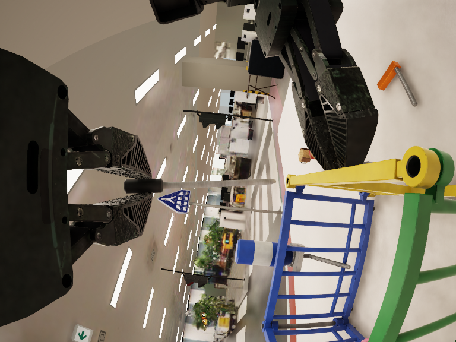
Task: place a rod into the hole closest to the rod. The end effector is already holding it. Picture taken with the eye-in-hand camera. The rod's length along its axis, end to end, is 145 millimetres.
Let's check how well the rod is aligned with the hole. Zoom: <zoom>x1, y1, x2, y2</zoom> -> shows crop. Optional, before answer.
<zoom>210, 130, 310, 230</zoom>
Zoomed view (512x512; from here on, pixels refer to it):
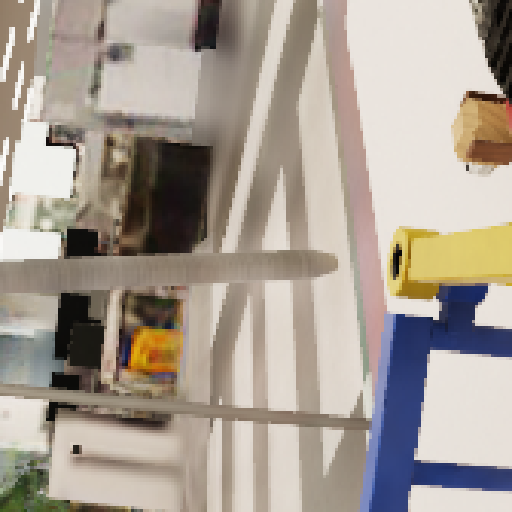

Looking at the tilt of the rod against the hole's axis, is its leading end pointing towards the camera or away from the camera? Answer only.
Away

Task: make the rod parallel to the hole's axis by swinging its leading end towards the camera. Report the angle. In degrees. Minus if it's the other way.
14.6

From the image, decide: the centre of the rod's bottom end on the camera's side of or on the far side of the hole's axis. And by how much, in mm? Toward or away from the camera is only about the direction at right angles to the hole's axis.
Can't tell exactly from this view: probably between 3.0 mm to the camera's side and 7.0 mm to the far side. I'd look again from closer, or from another side.

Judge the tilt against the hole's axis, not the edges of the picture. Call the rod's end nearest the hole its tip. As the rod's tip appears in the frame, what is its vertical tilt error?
Tip tilted up

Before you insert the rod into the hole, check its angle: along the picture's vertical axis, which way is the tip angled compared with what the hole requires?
Up

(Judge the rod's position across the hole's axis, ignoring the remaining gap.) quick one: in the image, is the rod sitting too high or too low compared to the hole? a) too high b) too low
b

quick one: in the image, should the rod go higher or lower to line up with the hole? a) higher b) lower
a
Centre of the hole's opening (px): [396, 261]
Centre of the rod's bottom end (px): [334, 263]
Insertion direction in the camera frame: [0.99, 0.12, 0.01]
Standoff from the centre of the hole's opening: 11.5 mm
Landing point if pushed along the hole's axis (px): [390, 269]
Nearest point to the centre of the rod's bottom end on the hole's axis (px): [339, 254]
